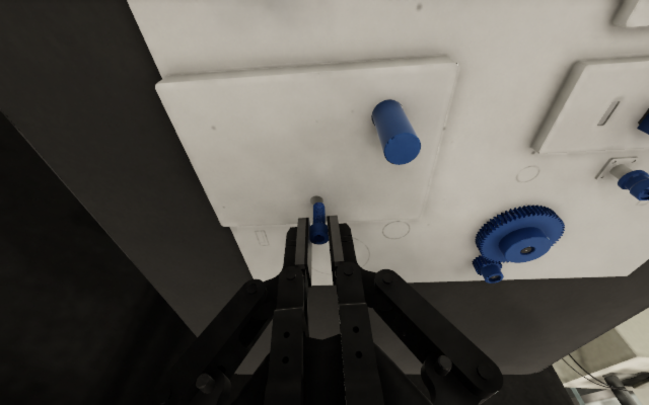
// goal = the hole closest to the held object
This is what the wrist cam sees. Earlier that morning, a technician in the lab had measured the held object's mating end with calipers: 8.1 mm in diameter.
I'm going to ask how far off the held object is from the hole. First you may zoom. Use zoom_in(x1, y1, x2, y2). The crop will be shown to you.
zoom_in(260, 180, 370, 290)
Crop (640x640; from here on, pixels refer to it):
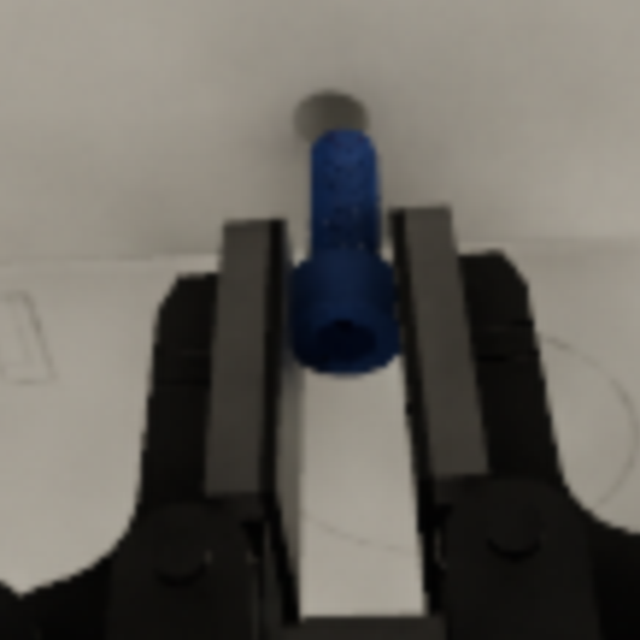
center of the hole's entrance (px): (330, 121)
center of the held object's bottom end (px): (344, 153)
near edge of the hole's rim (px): (331, 92)
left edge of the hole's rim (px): (292, 119)
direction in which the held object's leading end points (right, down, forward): [-0.02, -0.70, 0.72]
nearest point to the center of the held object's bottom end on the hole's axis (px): (329, 140)

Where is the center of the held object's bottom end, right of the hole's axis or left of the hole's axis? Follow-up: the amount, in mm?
right, 1.8 mm

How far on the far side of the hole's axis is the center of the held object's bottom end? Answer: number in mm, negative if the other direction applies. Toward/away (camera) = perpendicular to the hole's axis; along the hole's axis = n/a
2.1
